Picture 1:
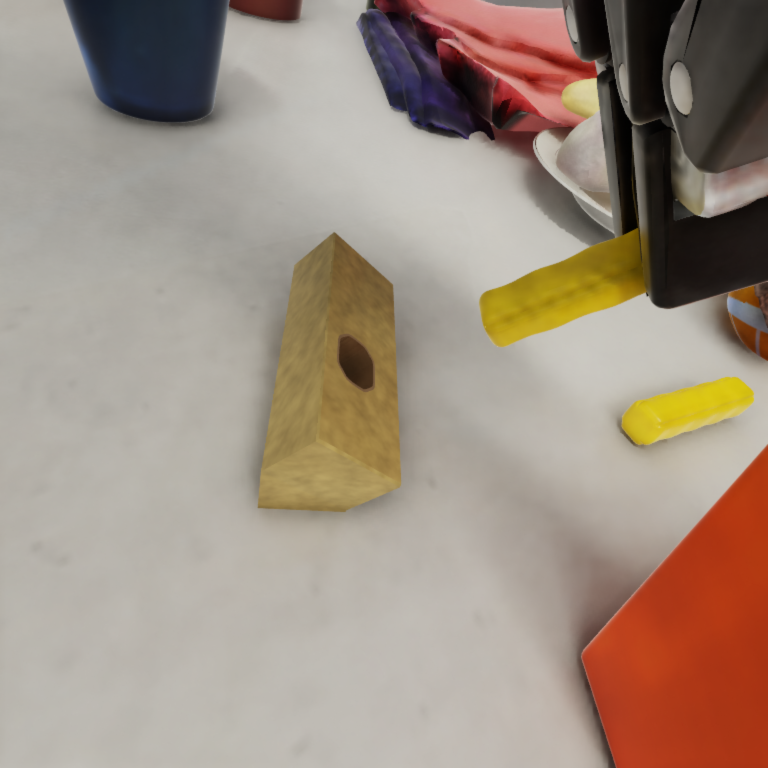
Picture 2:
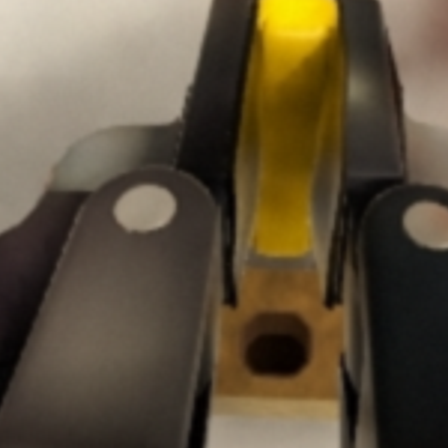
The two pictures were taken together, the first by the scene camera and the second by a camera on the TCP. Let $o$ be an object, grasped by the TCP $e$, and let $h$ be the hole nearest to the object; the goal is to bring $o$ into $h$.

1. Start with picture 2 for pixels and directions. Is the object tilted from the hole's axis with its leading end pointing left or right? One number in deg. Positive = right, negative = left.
0
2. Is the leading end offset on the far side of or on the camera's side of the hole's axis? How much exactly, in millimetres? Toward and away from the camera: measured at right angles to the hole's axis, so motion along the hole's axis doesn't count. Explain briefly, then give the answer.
Picture 2: leading end at (281, 235), hole at (276, 343)
Picture 1: leading end at (485, 323), hole at (356, 362)
Let g be the gap along the axis, d the offset away from picture 2's camera, and s the offset to the right in picture 2
s ≈ -0.2 mm
In picture 2 it looks 17.5 mm out along the axis: 0.26 g + 0.96 d = 17.5
In picture 1 it looks 28.6 mm out along the axis: 0.85 g + 0.31 d - 0.42 s = 28.6
Solving: g = 29.8 mm, d = 10.1 mm
Answer: 10.1 mm to the far side
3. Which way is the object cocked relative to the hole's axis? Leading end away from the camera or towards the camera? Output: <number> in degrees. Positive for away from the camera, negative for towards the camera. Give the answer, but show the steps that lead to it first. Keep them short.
Leading end at (281, 235)
50 mm back along its center line: (295, 21)
If it were straight, that would be at (292, 73)
The difference has a component of 56.1 px away from the camera
At about 5.91 px/mm, that's 56.1 / 5.91 = 9.5 mm
Its tail end leans asin(9.5 / 50) = 11° that way, so its leading end points towards the camera
Answer: -11
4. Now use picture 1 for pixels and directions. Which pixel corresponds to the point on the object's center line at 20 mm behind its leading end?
(577, 286)
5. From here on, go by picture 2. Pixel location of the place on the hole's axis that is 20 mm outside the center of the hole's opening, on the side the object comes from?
(278, 311)
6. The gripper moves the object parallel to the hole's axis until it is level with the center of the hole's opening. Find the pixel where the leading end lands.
(278, 293)
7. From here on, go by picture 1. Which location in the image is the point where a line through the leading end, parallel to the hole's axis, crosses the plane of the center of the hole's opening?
(384, 381)
